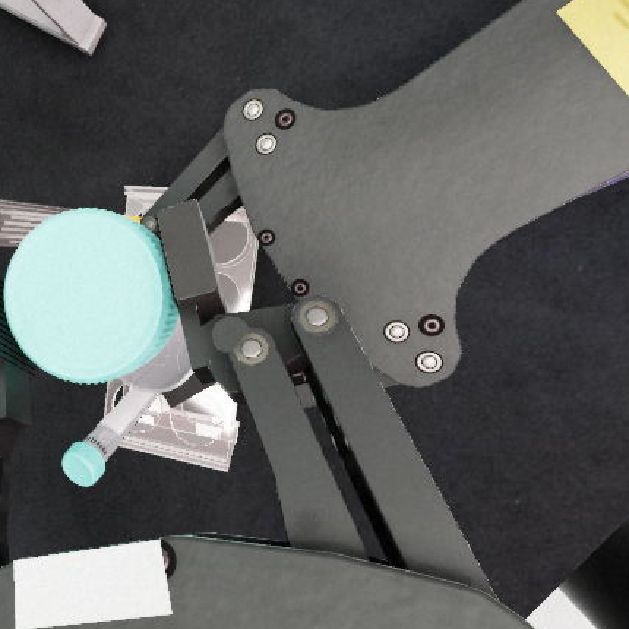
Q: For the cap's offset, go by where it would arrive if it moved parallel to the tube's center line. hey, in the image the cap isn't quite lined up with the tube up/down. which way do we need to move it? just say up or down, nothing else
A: down
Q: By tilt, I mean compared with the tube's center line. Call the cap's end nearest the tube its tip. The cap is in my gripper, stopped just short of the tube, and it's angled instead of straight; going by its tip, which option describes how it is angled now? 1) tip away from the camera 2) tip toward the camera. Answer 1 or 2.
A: 1
